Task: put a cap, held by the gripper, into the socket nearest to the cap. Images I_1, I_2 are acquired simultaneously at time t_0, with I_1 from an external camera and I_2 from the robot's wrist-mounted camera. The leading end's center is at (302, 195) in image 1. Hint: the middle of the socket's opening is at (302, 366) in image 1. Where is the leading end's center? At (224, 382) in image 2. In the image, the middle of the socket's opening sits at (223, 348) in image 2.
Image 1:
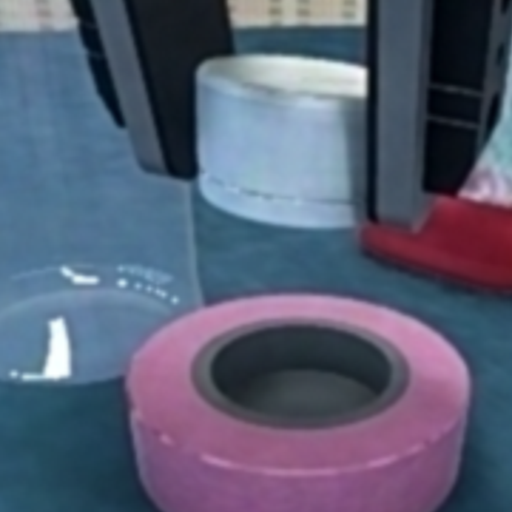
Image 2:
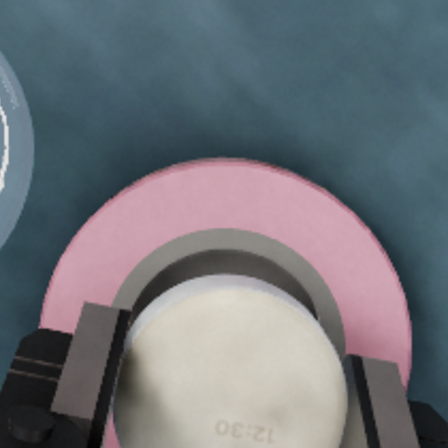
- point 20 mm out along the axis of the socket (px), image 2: (224, 371)
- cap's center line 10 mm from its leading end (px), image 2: (228, 394)
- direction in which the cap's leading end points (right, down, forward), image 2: [0.01, -0.05, 1.00]
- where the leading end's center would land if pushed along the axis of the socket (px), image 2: (223, 345)
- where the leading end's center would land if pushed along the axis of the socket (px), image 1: (302, 365)
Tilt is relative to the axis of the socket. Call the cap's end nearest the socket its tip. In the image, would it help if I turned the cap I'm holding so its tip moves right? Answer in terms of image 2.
Yes
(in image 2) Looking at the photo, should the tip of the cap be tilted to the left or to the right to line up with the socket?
To the right.
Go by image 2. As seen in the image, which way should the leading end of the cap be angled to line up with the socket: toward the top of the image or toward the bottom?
top
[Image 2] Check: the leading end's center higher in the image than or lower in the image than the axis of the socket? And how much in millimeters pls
0.5 mm higher
